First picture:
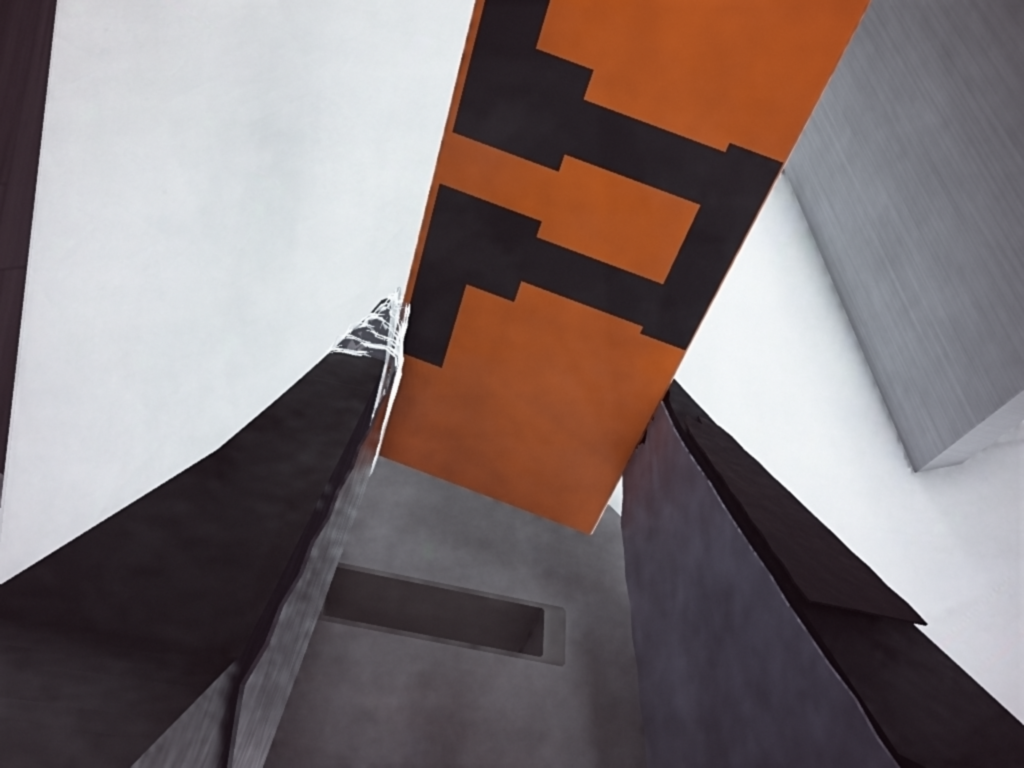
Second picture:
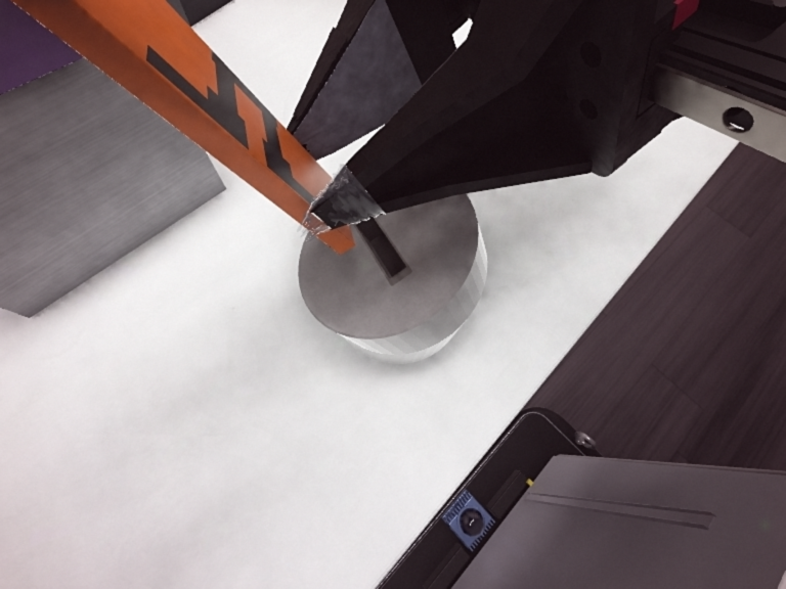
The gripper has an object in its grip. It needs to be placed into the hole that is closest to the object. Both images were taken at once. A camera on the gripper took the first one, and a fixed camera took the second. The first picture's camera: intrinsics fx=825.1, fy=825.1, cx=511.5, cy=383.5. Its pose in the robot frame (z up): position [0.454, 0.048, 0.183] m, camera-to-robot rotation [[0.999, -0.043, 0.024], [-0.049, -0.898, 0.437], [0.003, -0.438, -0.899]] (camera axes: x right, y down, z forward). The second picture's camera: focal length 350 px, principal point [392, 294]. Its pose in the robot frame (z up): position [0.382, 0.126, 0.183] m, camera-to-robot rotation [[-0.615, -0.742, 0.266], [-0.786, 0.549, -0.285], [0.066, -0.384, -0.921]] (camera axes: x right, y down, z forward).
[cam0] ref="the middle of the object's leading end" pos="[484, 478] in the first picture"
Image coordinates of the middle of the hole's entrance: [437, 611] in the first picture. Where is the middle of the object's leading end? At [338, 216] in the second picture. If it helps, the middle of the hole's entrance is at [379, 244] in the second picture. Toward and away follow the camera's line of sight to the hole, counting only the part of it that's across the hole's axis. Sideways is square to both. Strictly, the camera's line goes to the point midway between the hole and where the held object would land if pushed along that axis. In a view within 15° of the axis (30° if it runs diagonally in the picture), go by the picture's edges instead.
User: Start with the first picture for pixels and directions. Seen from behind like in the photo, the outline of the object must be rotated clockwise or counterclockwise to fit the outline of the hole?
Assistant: counterclockwise
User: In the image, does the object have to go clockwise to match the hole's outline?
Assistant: No.
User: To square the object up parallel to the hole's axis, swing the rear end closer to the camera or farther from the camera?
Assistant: Closer
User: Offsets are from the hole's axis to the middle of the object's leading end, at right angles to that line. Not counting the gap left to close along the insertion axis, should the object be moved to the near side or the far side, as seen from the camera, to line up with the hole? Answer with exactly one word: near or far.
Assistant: near
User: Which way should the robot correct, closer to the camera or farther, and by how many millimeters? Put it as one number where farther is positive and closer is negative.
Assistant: -6 mm
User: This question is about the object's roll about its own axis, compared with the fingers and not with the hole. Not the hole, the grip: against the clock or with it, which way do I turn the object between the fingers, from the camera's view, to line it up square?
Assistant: against
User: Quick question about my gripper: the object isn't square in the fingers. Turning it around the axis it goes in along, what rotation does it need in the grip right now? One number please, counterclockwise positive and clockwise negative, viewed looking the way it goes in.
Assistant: 13.5°
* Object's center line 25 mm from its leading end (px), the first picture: [534, 344]
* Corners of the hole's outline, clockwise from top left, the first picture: [332, 566], [544, 608], [542, 657], [320, 614]
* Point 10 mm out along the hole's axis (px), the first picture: [450, 578]
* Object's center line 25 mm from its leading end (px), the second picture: [294, 176]
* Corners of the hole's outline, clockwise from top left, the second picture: [355, 225], [370, 213], [406, 266], [389, 279]
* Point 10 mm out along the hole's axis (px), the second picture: [370, 232]
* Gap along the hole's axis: 28 mm
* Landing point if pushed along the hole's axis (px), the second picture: [368, 251]
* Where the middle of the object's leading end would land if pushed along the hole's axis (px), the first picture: [445, 581]
